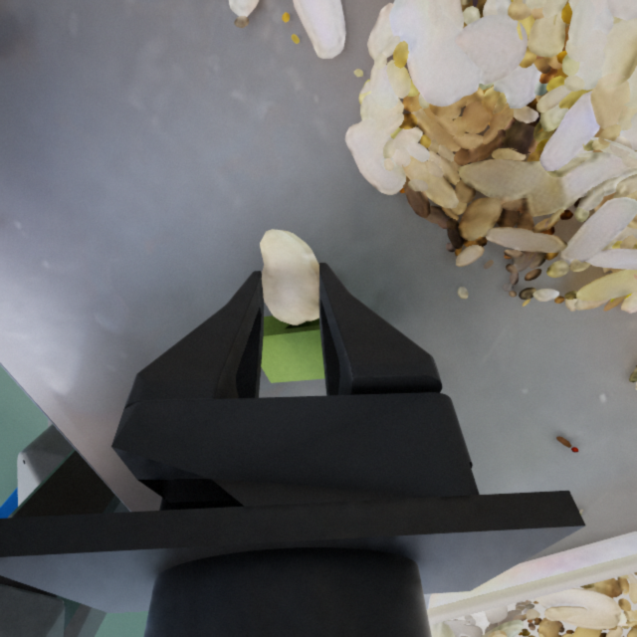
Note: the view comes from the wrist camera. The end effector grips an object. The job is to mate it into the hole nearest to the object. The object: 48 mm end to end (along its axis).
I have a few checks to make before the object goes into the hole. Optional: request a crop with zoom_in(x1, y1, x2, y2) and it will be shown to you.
zoom_in(200, 200, 400, 400)
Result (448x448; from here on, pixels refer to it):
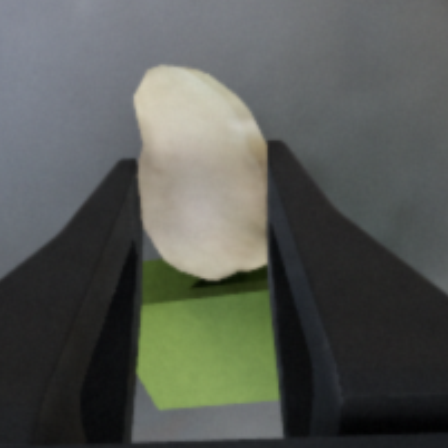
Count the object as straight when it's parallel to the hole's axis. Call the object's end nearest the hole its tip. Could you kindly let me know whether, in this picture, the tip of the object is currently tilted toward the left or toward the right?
The tip is tilted toward the left.
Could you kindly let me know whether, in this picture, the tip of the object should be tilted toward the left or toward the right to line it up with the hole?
The tip should be tilted toward the right.
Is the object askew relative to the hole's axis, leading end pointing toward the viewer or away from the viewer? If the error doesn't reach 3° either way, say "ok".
away
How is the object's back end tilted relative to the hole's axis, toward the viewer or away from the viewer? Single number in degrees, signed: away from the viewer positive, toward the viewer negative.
-6
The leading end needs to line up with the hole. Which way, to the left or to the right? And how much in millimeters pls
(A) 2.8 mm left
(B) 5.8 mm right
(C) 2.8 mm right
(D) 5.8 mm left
B
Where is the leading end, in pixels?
x=220, y=277
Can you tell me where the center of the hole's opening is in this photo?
x=252, y=275
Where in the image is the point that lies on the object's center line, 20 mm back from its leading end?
x=205, y=199
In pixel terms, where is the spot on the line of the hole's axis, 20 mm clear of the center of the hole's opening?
x=220, y=198
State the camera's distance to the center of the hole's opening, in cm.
17.1 cm
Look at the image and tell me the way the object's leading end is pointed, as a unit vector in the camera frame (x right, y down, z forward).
[0.10, 0.70, 0.70]
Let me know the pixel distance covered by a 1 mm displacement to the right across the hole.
5.1
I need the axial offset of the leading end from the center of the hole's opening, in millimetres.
2.0
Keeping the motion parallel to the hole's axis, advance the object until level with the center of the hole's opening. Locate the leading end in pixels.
x=224, y=284
